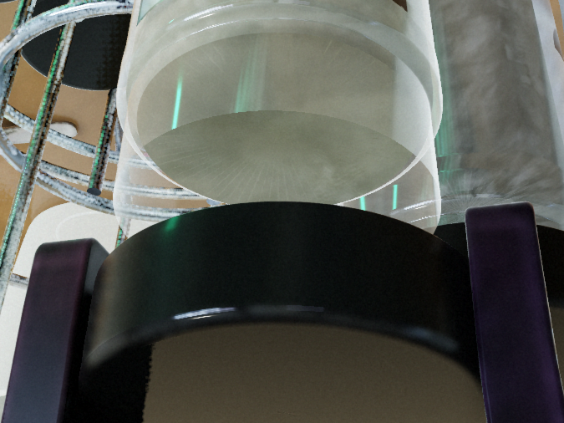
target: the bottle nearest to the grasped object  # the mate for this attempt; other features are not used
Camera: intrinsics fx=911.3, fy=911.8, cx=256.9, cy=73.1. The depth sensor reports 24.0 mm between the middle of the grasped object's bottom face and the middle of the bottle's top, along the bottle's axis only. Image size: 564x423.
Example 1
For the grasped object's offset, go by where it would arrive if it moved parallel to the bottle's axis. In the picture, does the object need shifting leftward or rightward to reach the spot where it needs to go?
It needs shifting leftward.
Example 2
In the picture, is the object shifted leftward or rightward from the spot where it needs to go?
It's shifted rightward.
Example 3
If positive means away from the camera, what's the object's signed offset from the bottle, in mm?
+2.0 mm
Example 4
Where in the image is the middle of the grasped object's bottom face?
(288, 306)
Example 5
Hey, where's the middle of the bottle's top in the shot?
(277, 133)
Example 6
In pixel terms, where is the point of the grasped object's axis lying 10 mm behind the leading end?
(286, 391)
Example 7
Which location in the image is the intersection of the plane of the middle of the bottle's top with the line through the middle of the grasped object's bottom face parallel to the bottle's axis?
(291, 142)
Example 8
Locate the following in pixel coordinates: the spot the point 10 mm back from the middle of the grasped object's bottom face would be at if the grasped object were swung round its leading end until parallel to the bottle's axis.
(286, 390)
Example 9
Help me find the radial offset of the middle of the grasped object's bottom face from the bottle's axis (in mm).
2.8
